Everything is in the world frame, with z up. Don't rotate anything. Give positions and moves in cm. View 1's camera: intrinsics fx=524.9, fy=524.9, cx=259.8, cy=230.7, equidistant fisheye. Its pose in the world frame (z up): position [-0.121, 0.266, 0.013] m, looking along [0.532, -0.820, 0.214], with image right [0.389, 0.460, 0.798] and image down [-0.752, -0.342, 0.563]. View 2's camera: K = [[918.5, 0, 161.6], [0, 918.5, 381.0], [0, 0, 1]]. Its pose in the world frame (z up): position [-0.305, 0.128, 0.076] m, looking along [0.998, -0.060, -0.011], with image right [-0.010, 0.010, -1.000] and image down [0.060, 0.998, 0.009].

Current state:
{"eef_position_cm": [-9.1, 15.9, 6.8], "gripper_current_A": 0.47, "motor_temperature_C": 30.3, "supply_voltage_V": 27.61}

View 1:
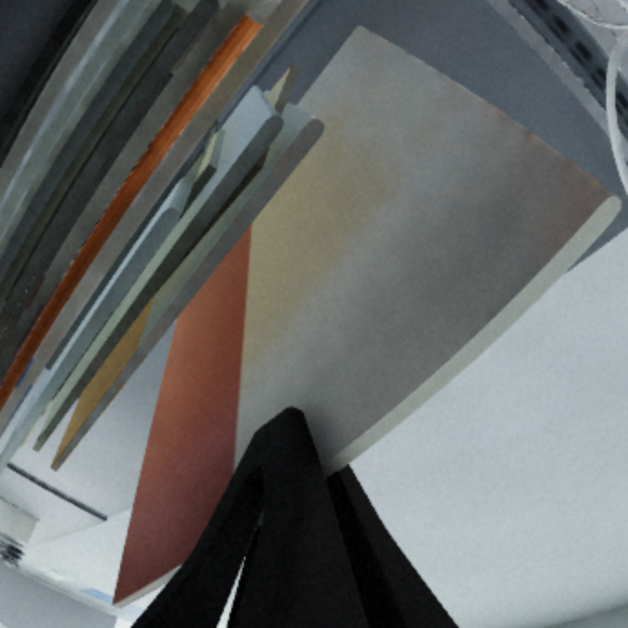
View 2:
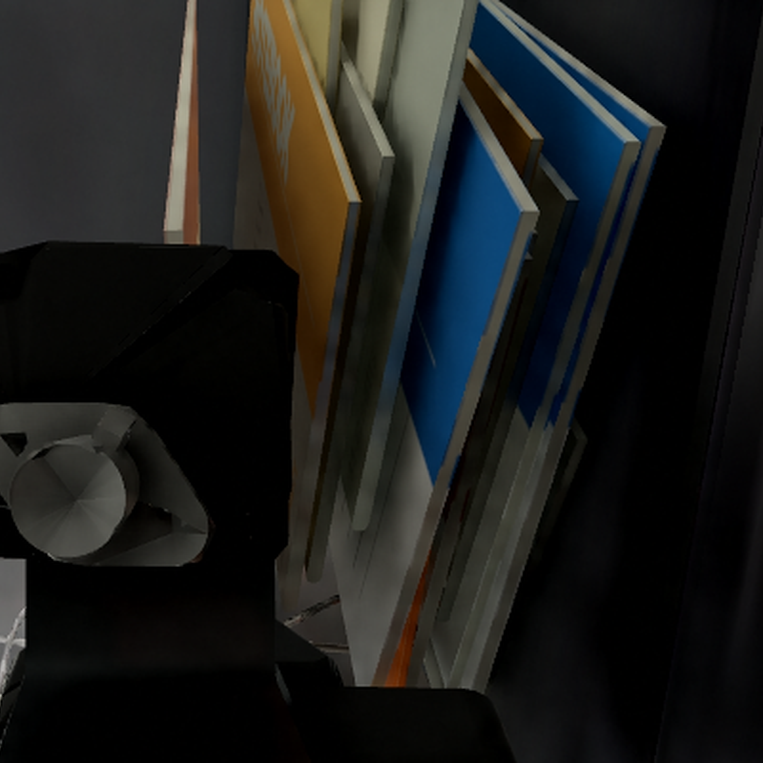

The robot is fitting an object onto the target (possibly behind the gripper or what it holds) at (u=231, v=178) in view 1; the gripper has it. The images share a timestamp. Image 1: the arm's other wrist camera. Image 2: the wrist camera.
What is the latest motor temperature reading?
30.3 C
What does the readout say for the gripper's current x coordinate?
-9.1
